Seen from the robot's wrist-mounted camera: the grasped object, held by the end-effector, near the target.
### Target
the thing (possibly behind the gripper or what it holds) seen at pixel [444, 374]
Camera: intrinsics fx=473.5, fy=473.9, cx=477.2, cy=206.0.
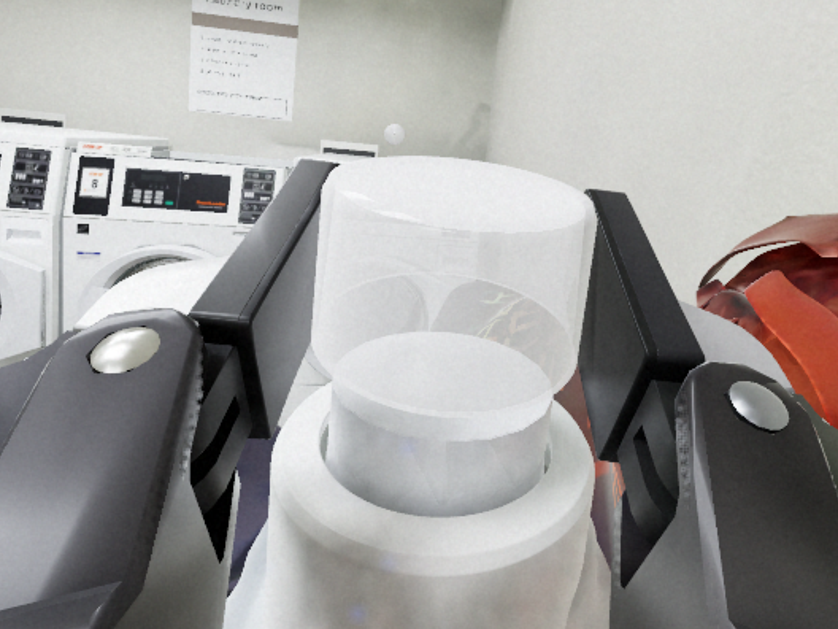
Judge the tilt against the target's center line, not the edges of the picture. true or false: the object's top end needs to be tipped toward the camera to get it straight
false

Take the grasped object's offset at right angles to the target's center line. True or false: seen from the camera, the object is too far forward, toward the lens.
True

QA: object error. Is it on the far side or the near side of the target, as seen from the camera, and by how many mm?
Near side, 3.1 mm
